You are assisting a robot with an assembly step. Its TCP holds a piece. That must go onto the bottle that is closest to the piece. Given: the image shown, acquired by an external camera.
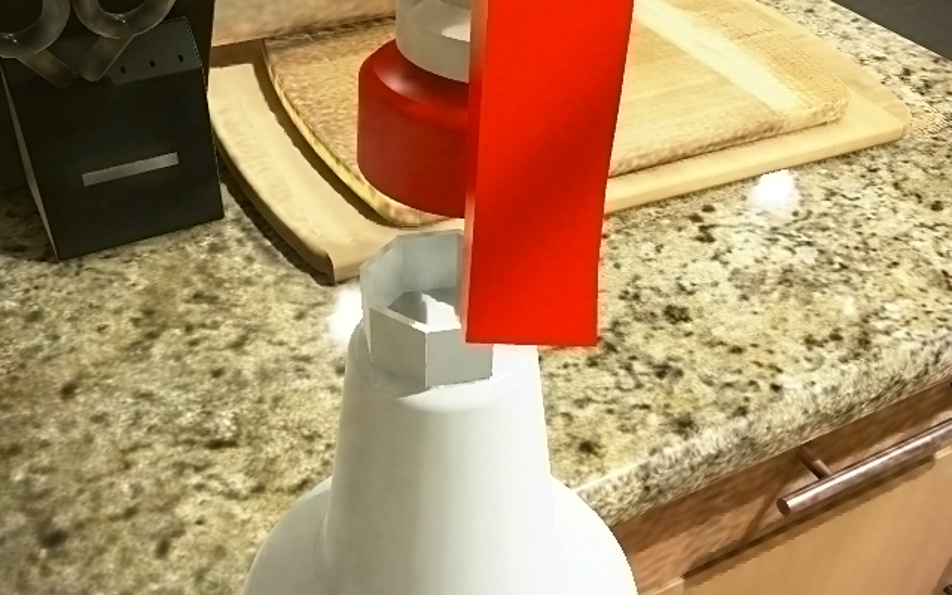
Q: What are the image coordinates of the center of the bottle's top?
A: (443, 277)
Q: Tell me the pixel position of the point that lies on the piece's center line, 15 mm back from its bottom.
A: (475, 67)
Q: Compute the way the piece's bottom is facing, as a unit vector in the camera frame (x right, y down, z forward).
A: [-0.09, 0.80, 0.59]
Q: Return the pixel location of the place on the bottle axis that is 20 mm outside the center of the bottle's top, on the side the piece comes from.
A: (443, 170)
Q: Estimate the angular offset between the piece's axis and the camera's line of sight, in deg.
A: 61
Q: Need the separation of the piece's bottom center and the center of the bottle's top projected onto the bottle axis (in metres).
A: 0.0197
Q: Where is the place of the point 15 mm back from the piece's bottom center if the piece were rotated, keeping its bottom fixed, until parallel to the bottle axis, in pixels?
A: (468, 69)
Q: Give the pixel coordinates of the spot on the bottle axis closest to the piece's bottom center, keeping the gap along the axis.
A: (443, 171)
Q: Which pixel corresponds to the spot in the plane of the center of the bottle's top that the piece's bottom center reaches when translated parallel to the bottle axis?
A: (464, 265)
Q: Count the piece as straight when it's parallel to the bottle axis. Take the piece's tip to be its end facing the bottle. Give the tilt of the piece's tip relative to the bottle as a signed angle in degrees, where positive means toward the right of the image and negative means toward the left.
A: -4°
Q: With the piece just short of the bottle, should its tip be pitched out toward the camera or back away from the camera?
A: Back away from the camera
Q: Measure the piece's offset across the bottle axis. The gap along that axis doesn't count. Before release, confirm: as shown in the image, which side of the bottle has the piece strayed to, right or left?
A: Right
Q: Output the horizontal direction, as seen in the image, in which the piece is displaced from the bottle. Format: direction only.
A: right
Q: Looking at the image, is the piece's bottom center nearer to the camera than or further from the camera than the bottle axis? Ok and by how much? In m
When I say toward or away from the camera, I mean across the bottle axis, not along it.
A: 0.0032 m further
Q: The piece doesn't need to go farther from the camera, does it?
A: No, it doesn't.
